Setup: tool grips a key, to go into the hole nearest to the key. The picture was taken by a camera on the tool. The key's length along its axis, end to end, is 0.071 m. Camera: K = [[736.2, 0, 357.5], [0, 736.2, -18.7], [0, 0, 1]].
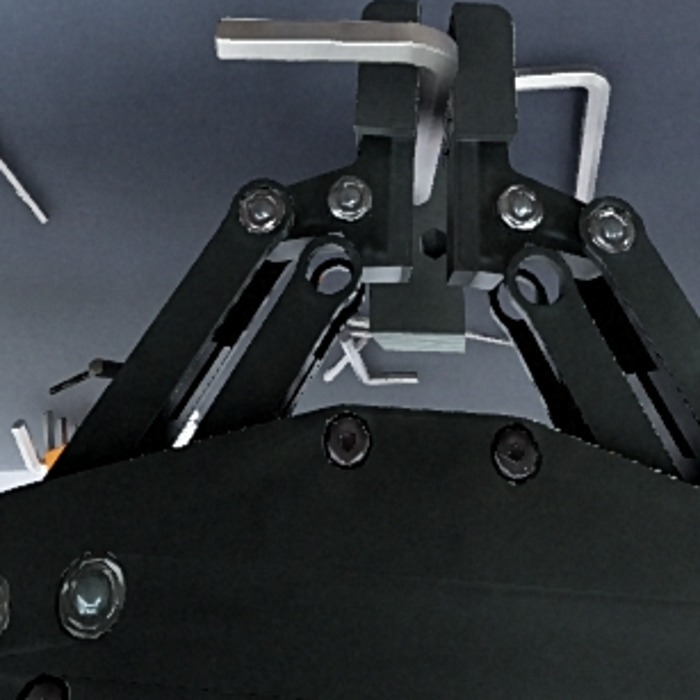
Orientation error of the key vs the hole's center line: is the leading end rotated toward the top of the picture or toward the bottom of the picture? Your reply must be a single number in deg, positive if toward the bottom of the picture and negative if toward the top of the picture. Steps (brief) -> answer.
Leading end at (416,192)
50 mm back along its center line: (431,101)
If it were straight, that would be at (400,98)
The difference has a component of 3.8 px toward the bottom of the picture
At about 6.63 px/mm, that's 3.8 / 6.63 = 0.6 mm
Its back end leans asin(0.6 / 50) = 1° that way, so its leading end points toward the top of the picture
=> -1
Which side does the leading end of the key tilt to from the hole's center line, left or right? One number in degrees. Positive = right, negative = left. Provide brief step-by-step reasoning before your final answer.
Leading end at (416,192)
50 mm back along its center line: (431,101)
If it were straight, that would be at (400,98)
The difference has a component of 30.8 px right
At about 7.07 px/mm, that's 30.8 / 7.07 = 4.4 mm
Its back end leans asin(4.4 / 50) = 5° that way, so its leading end points left
=> -5
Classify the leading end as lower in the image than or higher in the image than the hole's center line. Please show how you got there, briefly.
Leading end at (416,192), hole at (434,243)
Gap along the axis ≈ 29.3 mm
Pushed straight in, it lands at (422,225)
Its miss has a component of 17.7 px toward the top of the picture
Scale that way ≈ 4.45 px/mm
Offset = 17.7 / 4.45 = 4.0 mm
=> Higher
